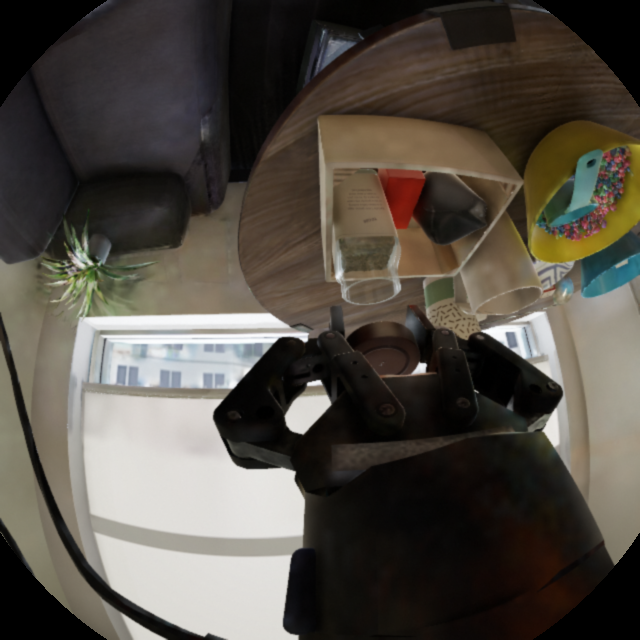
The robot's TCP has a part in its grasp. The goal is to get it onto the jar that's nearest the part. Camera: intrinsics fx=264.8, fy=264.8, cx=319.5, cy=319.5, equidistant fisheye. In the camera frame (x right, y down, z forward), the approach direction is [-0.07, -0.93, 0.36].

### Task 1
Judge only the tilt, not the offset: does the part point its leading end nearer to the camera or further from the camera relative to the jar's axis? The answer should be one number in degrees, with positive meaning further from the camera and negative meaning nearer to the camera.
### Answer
29
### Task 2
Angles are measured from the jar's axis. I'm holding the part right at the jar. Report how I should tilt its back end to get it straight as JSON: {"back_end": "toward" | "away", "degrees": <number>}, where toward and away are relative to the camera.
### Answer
{"back_end": "away", "degrees": 29}
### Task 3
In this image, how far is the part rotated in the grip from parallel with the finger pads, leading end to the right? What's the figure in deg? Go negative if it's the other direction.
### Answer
1
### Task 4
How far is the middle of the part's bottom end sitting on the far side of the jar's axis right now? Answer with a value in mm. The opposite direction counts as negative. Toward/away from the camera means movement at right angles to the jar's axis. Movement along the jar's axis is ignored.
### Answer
-0.3
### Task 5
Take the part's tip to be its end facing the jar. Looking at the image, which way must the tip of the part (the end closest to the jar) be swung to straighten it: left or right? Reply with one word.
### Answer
right
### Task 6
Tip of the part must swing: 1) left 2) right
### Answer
2
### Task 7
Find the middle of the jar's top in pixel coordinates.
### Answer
(371, 292)
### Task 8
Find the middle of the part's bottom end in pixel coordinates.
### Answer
(379, 349)
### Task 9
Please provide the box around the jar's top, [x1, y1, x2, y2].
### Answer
[342, 277, 400, 304]
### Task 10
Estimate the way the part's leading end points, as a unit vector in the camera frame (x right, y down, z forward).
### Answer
[0.02, -0.65, 0.76]
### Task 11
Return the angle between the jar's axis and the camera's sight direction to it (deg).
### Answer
65
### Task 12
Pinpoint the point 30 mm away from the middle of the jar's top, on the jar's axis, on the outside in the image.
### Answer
(378, 337)
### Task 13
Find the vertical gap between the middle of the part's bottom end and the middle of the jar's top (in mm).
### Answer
37.4
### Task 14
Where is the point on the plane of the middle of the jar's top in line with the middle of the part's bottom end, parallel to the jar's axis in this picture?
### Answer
(370, 292)
